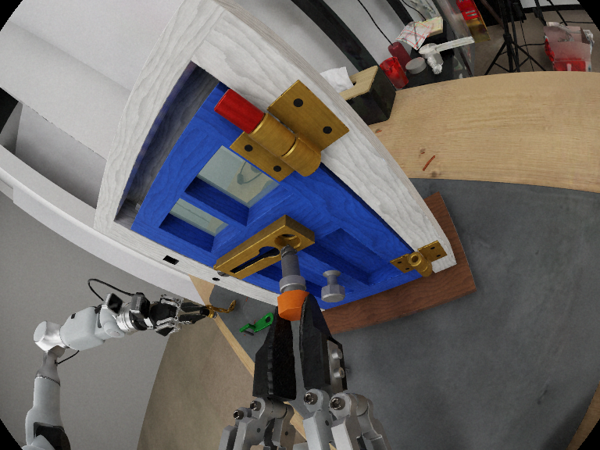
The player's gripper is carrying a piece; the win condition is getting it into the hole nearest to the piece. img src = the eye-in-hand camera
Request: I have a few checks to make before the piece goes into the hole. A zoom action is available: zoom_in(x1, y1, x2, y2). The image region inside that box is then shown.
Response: zoom_in(240, 210, 340, 310)
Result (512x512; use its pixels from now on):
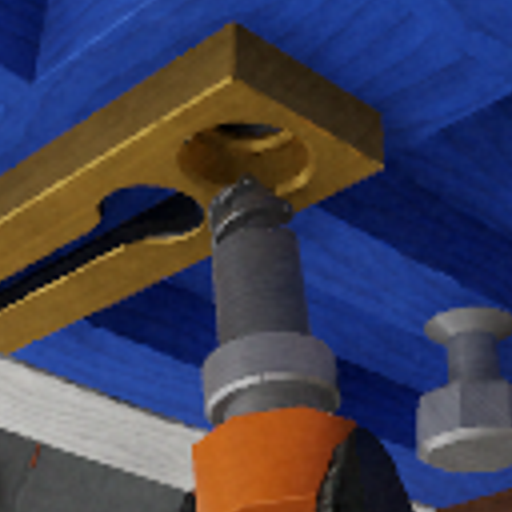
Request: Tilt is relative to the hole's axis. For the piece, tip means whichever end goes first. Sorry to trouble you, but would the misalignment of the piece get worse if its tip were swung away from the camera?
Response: Yes
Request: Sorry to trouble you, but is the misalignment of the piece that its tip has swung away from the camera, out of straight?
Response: Yes
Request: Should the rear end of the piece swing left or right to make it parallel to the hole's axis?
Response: Left
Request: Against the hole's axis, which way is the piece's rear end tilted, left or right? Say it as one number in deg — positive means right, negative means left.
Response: 6
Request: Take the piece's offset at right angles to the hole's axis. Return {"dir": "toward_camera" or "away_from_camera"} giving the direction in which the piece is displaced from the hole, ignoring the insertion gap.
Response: {"dir": "away_from_camera"}
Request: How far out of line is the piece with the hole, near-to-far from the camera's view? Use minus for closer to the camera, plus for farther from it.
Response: +1.9 mm
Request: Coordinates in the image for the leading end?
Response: (247, 176)
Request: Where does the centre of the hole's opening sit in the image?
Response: (246, 160)
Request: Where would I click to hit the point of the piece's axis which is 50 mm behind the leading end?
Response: (283, 496)
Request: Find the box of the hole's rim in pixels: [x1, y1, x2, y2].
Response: [184, 124, 308, 193]
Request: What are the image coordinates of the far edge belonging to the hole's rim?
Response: (245, 193)
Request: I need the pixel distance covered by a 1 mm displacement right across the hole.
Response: 7.0
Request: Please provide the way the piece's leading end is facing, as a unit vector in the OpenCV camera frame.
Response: [-0.12, -0.72, 0.69]
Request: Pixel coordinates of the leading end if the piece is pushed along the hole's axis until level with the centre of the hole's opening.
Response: (247, 167)
